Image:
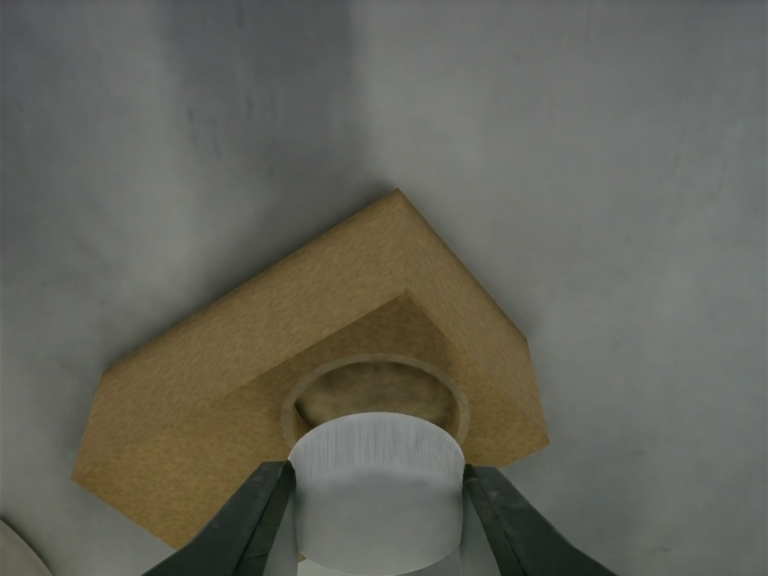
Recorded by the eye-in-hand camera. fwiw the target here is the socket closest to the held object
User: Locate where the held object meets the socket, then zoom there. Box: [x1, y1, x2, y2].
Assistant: [270, 276, 570, 576]
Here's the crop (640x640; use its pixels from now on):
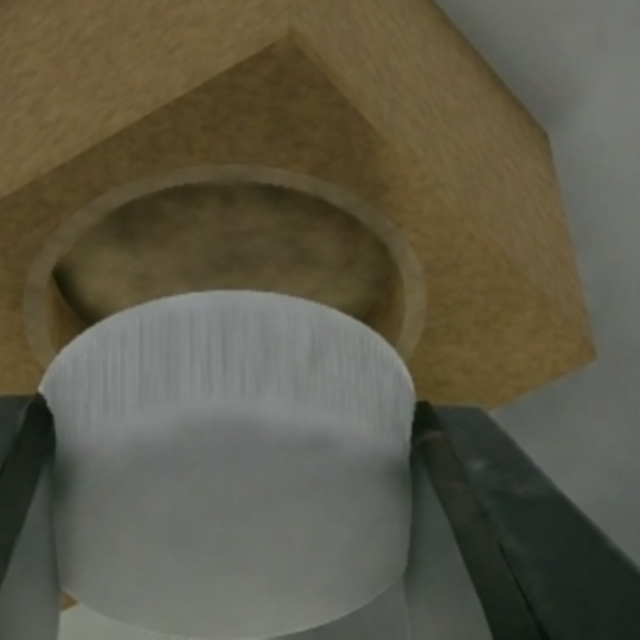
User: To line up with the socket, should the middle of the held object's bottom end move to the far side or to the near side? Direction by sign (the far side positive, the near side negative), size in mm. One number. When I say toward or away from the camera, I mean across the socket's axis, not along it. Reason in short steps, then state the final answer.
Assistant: Leading end at (225, 411), socket at (225, 312)
Gap along the axis ≈ 12.1 mm
Pushed straight in, it lands at (222, 291)
Its miss has a component of 20.9 px to the near side
Scale that way ≈ 8.69 px/mm
Offset = 20.9 / 8.69 = 2.4 mm
Answer: 2.4
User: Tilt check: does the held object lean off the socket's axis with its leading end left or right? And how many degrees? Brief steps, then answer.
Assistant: Leading end at (225, 411)
10 mm back along its center line: (229, 527)
If it were straight, that would be at (228, 521)
The difference has a component of 0.5 px right
At about 14.19 px/mm, that's 0.5 / 14.19 = 0.0 mm
Its tail end leans asin(0.0 / 10) = 0° that way
Answer: 0 deg
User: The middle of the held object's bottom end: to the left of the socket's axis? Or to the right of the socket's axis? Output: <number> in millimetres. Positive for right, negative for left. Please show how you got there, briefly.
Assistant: Leading end at (225, 411), socket at (225, 312)
Gap along the axis ≈ 12.1 mm
Pushed straight in, it lands at (222, 291)
Its miss has a component of 2.3 px left
Scale that way ≈ 12.58 px/mm
Offset = 2.3 / 12.58 = 0.2 mm
Answer: -0.2
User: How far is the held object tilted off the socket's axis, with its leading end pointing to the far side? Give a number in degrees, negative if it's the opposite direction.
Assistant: -4
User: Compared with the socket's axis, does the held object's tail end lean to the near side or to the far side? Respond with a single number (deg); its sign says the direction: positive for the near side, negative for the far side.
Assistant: -4
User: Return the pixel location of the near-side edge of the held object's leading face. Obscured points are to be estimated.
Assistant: (222, 288)
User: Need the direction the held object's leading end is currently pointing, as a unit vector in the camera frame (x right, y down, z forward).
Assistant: [-0.03, -0.68, 0.74]
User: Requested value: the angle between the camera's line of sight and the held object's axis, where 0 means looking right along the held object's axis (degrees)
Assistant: 54
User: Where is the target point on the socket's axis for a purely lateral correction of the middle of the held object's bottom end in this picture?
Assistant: (228, 431)
